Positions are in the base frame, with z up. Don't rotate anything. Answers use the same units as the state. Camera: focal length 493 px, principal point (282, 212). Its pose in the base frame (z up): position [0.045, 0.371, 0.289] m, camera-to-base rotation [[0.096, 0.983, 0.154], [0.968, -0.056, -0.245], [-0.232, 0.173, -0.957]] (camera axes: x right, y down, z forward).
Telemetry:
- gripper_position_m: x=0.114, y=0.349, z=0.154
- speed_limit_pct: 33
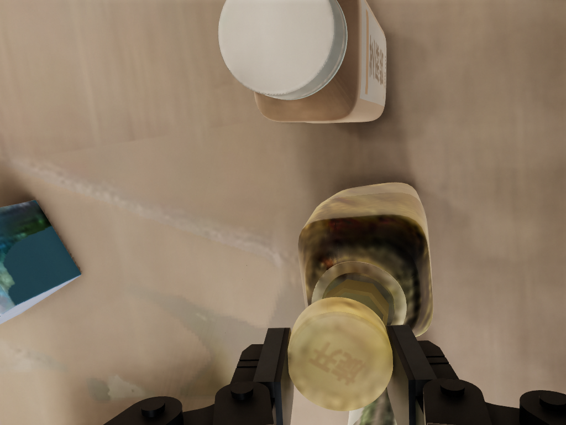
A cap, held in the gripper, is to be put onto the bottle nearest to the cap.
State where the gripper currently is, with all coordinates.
x=0.114, y=0.349, z=0.154
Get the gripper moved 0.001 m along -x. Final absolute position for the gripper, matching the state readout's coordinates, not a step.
x=0.113, y=0.349, z=0.154
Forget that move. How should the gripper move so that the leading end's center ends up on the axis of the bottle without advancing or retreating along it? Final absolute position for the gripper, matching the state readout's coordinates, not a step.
x=0.117, y=0.351, z=0.154
